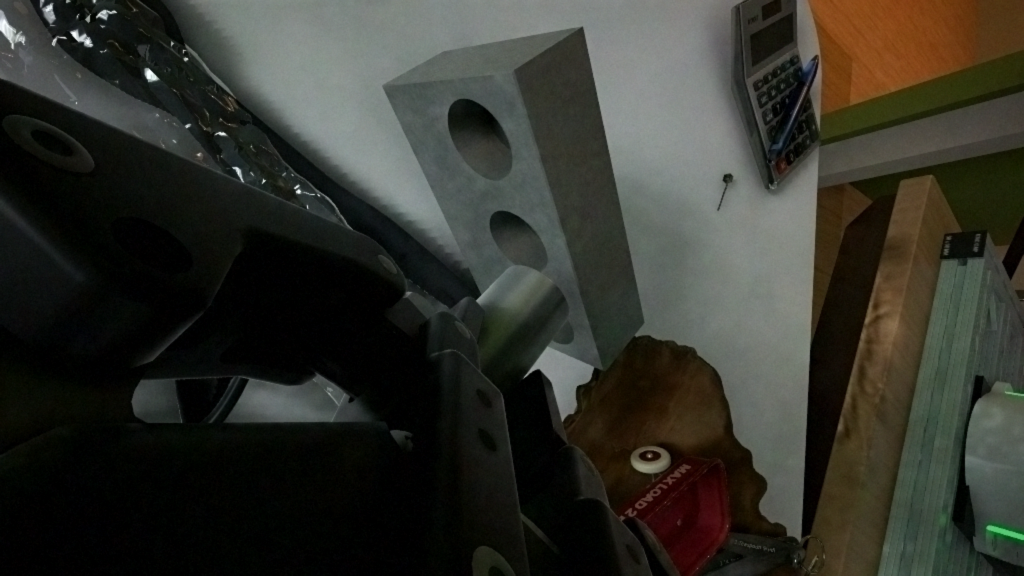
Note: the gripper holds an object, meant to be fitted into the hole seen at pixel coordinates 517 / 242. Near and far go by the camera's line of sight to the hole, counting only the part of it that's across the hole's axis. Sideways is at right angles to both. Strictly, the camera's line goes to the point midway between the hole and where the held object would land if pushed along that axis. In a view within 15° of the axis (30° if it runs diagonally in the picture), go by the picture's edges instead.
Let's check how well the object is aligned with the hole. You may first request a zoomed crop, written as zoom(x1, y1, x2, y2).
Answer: zoom(370, 110, 710, 450)
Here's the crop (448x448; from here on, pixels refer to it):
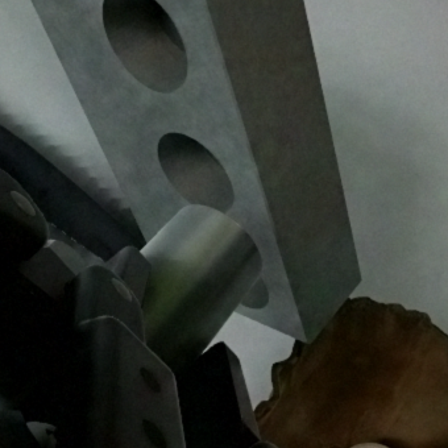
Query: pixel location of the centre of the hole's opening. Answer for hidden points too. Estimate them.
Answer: (194, 175)
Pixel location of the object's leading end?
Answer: (219, 243)
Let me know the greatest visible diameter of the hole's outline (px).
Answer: 100
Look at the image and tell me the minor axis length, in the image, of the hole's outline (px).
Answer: 51
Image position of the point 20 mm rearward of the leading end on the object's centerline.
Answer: (173, 297)
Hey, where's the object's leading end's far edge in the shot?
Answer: (199, 259)
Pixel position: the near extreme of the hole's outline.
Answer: (212, 154)
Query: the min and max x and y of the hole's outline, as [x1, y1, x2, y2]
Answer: [157, 132, 233, 214]
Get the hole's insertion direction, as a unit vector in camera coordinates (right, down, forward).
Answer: [0.65, -0.62, 0.44]
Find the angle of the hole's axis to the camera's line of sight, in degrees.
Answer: 59
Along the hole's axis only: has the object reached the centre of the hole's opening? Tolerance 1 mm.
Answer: no
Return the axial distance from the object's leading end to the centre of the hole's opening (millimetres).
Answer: 17.6
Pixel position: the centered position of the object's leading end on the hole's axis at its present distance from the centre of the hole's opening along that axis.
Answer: (154, 211)
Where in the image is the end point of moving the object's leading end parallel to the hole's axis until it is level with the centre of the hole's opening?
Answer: (259, 203)
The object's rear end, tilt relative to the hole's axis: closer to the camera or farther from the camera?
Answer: closer
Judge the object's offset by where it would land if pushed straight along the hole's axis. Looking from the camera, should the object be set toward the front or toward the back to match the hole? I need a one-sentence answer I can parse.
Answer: It should be set toward the back.
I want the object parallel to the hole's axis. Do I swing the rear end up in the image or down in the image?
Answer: up
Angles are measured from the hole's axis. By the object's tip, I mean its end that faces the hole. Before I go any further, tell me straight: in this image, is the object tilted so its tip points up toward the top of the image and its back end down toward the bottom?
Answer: Yes
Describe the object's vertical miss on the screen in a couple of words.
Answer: Too far down
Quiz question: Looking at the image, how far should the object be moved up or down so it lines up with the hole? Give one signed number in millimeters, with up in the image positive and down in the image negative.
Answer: +18.4 mm
